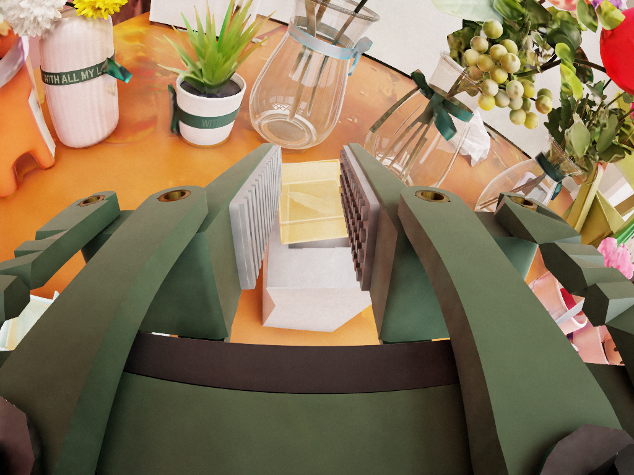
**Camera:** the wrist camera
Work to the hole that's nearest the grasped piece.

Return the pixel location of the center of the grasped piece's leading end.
[311, 209]
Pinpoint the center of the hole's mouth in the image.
[321, 213]
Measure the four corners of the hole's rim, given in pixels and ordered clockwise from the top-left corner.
[288, 184], [353, 183], [359, 247], [286, 248]
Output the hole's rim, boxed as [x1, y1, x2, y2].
[286, 183, 359, 248]
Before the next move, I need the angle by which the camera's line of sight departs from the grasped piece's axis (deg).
32°
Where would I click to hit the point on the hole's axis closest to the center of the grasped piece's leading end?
[321, 212]
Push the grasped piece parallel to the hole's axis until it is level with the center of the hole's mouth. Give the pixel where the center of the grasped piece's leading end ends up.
[311, 210]
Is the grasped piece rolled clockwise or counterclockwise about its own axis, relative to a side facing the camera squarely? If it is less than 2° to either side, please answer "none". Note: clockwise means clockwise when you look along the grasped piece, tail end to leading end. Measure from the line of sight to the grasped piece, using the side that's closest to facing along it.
Counterclockwise
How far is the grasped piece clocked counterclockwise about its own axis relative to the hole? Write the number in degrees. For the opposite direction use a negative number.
6
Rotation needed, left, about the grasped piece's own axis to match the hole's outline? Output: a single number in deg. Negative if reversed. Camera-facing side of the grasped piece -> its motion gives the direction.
6
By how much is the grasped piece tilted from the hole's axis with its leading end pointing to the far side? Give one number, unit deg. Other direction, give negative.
-1
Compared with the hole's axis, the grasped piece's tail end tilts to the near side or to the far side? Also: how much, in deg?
Far side, 1°
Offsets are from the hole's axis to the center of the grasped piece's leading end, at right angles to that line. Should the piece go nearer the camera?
Yes
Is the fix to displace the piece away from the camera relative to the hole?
No
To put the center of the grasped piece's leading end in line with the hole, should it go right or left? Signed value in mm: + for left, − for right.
-4
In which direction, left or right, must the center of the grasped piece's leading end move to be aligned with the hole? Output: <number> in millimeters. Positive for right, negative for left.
4
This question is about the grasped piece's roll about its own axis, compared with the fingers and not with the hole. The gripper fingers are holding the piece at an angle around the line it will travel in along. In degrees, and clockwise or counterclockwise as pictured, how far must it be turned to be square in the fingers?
8 degrees, clockwise
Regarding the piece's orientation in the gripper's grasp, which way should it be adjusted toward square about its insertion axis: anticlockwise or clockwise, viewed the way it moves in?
Clockwise
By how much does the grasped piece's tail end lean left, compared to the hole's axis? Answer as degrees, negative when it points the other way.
0
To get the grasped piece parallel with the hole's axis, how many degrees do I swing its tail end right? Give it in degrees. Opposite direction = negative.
0
